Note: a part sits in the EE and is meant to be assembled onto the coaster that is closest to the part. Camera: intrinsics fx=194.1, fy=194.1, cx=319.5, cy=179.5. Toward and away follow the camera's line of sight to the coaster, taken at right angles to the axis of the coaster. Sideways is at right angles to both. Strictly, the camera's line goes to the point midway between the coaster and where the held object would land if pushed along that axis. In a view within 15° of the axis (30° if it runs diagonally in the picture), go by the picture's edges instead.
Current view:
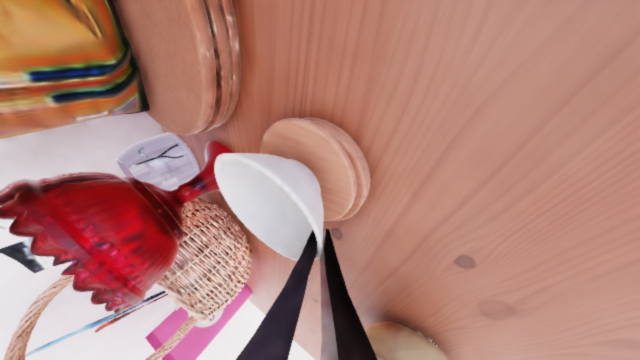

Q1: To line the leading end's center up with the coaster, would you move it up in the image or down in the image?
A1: up
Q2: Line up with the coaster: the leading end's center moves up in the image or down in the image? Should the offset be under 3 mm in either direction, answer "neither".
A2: neither
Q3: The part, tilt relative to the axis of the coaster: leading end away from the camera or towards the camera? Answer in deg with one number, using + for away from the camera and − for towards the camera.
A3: -4
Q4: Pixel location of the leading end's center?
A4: (298, 181)
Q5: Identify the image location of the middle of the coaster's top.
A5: (301, 177)
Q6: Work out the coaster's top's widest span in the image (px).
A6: 115 px
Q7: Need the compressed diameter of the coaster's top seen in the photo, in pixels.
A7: 76 px
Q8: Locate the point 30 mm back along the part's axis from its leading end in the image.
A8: (271, 206)
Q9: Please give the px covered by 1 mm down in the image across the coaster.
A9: 1.3
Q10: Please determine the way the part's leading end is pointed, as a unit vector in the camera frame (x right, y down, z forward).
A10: [0.53, -0.56, 0.64]
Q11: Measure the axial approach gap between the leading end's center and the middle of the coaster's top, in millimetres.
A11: 3.3 mm
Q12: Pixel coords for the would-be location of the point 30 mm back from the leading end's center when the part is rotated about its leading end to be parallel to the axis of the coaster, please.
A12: (271, 204)
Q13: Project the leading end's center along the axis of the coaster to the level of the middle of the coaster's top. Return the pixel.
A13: (301, 179)
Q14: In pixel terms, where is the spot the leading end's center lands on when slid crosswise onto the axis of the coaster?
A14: (298, 179)
